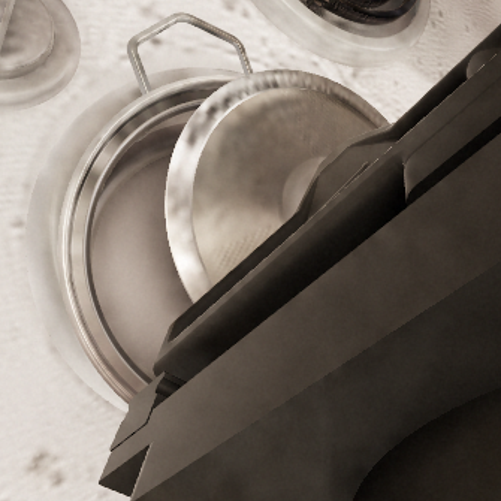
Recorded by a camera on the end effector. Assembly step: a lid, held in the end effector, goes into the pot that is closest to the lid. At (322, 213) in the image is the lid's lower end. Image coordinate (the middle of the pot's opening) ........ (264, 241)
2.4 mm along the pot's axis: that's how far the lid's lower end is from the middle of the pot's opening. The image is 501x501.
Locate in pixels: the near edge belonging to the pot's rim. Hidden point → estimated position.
(82, 321)
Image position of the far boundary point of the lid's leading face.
(419, 170)
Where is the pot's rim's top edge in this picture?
(196, 82)
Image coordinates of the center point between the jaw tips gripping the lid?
(364, 174)
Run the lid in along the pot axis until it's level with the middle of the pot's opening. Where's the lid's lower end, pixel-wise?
(318, 215)
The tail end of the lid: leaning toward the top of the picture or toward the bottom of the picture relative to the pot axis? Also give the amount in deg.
down, 1°
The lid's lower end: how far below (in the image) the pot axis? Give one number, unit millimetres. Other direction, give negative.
0
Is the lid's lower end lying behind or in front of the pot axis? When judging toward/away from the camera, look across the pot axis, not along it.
behind
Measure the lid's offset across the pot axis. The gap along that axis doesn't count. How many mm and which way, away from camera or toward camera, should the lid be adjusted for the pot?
21 mm toward the camera.
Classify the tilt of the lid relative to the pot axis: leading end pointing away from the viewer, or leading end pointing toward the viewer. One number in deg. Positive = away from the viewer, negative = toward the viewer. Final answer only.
0
